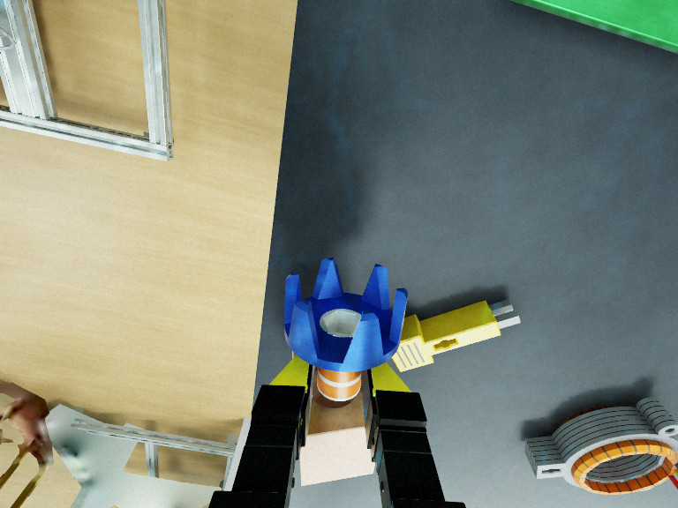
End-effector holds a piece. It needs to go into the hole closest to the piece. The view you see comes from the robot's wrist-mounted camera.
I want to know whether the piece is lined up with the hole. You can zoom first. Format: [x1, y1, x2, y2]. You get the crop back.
[240, 230, 450, 440]
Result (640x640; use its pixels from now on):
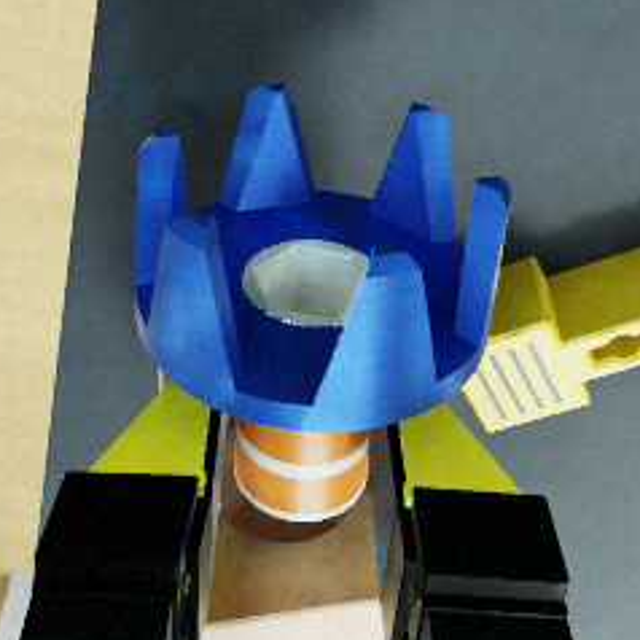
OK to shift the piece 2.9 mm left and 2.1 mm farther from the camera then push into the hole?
Not yet. Tilt the piece's rear end 8 degrees closer to the camera, pivoting on its leading end. Then make that move, and push it straight in.
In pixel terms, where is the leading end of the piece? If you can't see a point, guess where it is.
[300, 468]
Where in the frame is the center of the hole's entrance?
[284, 472]
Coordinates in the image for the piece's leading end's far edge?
[303, 420]
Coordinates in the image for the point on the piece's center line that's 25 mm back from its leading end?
[308, 358]
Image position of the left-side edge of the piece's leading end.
[234, 464]
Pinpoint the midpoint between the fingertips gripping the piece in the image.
[306, 353]
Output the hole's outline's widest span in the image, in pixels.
152
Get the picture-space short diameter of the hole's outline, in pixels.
132
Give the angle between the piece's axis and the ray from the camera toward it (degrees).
44
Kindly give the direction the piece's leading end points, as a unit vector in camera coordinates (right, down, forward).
[-0.05, 0.91, 0.41]
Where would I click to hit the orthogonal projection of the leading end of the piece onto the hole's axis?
[285, 457]
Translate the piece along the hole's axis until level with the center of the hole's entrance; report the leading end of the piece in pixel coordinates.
[299, 483]
